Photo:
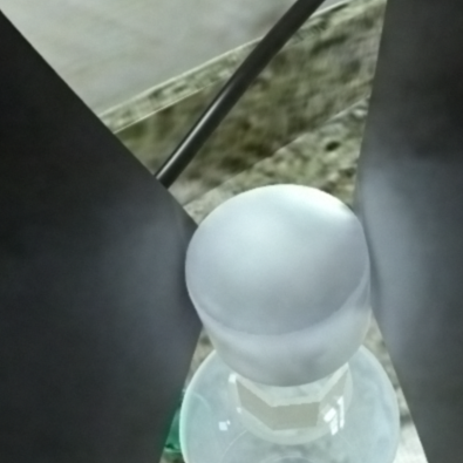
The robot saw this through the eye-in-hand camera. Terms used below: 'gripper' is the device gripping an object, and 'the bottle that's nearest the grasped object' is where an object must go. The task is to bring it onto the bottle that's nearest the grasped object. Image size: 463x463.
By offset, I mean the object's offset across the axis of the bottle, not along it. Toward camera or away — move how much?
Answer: 1.5 mm toward the camera.
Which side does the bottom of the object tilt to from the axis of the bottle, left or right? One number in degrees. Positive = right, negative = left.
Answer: 6
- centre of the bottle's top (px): [289, 353]
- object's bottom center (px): [288, 311]
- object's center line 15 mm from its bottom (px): [277, 265]
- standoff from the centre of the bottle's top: 14.1 mm
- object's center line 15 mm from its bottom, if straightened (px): [287, 263]
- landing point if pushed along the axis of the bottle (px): [288, 346]
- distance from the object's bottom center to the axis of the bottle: 1.5 mm
